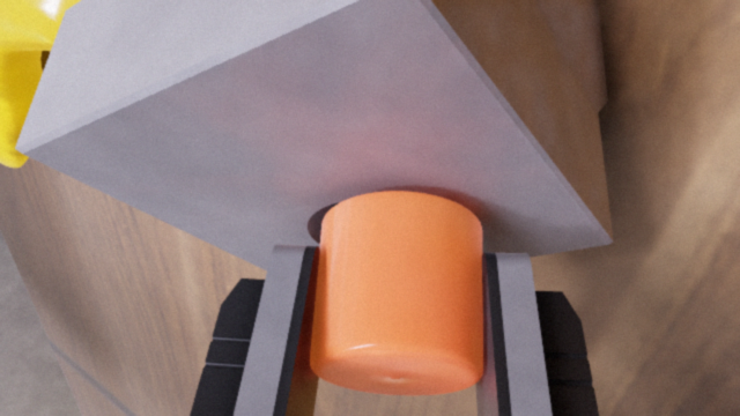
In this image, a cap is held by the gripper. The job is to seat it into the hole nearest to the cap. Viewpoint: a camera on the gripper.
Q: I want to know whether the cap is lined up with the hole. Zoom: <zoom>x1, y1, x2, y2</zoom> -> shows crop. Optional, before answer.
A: <zoom>250, 0, 660, 410</zoom>
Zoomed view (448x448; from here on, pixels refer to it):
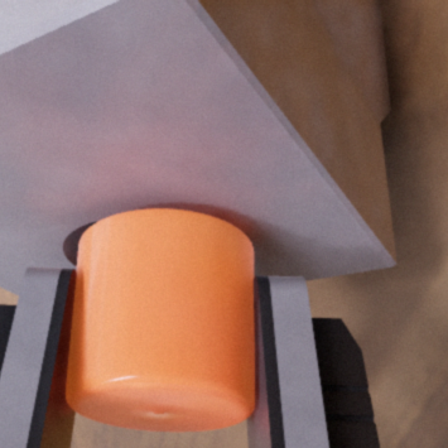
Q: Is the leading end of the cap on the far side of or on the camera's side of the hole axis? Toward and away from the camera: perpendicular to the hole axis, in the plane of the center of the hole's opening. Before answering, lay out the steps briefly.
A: Leading end at (165, 252), hole at (146, 255)
Gap along the axis ≈ 2.9 mm
Pushed straight in, it lands at (166, 235)
Its miss has a component of 20.5 px towards the camera
Scale that way ≈ 2.56 px/mm
Offset = 20.5 / 2.56 = 8.0 mm
So: camera's side
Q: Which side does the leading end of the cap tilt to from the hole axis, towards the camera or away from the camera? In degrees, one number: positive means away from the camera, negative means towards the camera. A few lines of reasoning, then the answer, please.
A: Leading end at (165, 252)
20 mm back along its center line: (160, 377)
If it were straight, that would be at (159, 379)
The difference has a component of 1.7 px towards the camera
At about 1.72 px/mm, that's 1.7 / 1.72 = 1.0 mm
Its rear end leans asin(1.0 / 20) = 3° that way, so its leading end points away from the camera
So: 3
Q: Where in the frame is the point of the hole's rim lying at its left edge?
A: (63, 250)
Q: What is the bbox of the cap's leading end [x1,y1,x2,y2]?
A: [78, 208, 253, 288]
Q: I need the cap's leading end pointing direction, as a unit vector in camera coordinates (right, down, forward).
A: [0.06, -0.87, 0.49]
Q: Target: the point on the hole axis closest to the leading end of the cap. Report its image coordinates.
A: (145, 271)
